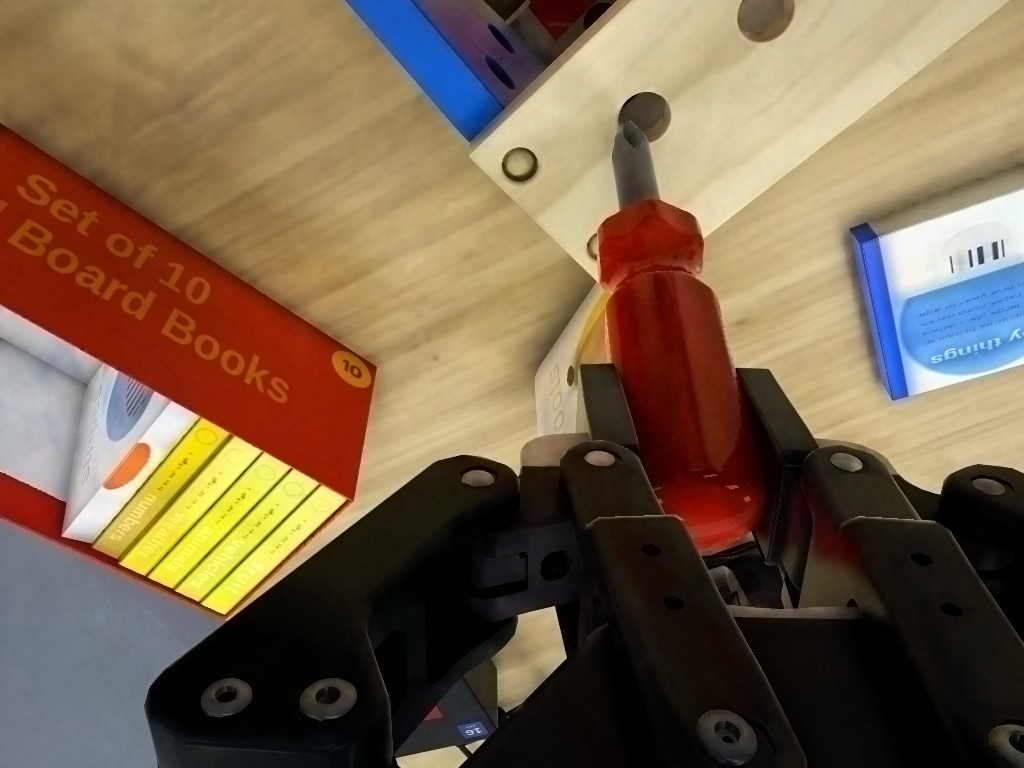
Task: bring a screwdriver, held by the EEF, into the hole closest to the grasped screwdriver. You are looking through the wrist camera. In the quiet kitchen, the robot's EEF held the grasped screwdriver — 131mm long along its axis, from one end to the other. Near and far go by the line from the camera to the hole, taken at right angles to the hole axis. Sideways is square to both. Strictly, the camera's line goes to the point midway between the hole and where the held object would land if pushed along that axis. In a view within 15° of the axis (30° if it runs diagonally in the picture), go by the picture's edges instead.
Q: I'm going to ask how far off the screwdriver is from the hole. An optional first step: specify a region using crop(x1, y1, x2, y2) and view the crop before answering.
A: crop(530, 50, 700, 220)
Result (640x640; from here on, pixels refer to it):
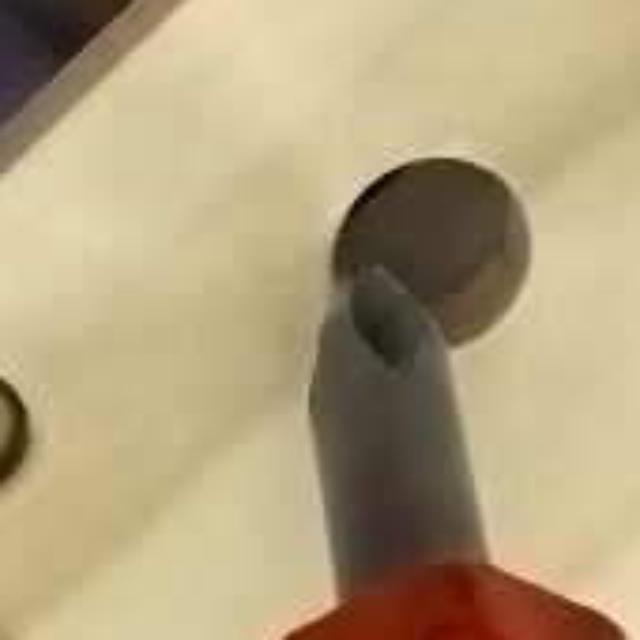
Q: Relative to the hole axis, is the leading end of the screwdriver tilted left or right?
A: Right
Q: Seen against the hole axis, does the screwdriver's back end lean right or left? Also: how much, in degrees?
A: Left, 5°
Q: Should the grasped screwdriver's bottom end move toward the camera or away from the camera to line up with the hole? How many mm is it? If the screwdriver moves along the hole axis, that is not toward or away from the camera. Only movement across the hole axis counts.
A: Away, 3 mm
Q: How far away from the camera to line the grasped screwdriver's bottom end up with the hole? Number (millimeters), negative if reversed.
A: 3
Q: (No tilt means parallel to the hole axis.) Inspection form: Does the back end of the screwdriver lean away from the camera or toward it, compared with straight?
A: The back end leans 8° away from the camera.
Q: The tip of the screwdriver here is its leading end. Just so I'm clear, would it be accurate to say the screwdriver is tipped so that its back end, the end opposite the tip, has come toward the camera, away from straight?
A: No
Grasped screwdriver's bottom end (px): [361, 286]
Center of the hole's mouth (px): [431, 257]
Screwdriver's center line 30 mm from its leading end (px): [402, 519]
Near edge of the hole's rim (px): [398, 168]
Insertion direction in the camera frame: [-0.02, -0.61, 0.80]
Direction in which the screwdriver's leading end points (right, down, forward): [0.00, -0.72, 0.69]
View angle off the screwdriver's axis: 31°
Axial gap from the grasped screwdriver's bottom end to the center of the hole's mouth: 6 mm
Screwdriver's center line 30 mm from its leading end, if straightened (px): [420, 454]
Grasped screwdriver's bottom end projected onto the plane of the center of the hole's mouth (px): [350, 255]
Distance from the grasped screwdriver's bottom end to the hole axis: 6 mm
